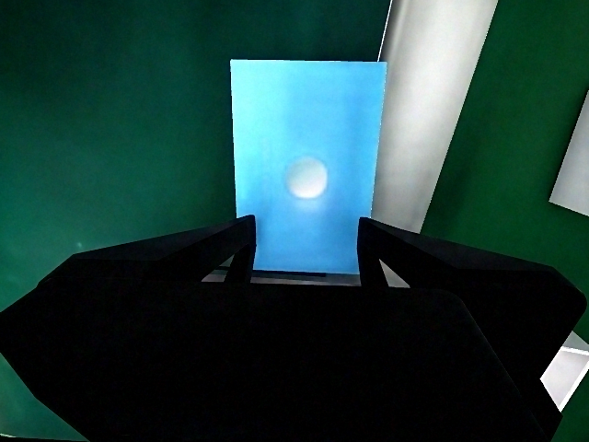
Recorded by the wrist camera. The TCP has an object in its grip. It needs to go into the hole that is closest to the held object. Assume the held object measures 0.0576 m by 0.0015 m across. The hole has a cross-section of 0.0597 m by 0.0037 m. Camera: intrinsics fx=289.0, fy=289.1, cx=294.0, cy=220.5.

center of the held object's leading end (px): (300, 271)
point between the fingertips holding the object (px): (306, 229)
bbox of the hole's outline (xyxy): [201, 265, 326, 277]
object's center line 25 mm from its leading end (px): (302, 219)
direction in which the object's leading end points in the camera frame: [-0.02, 0.95, 0.31]
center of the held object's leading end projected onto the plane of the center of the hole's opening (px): (300, 275)
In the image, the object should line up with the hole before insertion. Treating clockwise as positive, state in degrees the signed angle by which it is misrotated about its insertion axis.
-4°
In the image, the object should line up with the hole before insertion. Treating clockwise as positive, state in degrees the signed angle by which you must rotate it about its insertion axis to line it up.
+4°
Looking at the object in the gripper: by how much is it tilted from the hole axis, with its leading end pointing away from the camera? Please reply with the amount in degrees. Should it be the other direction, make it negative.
-1
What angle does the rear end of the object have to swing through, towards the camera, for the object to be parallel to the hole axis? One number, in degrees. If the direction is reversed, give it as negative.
1
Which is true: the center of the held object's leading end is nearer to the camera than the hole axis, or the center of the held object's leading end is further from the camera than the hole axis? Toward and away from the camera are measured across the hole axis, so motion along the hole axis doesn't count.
nearer
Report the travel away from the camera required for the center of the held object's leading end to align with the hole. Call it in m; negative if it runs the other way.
0.0051
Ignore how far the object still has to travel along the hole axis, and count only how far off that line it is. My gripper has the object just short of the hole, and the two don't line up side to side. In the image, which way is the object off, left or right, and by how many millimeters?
Right, 17.6 mm
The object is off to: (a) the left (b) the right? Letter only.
b
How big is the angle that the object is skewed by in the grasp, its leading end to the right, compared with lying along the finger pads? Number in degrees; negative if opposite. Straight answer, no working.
-1
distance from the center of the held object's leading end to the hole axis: 0.0183 m
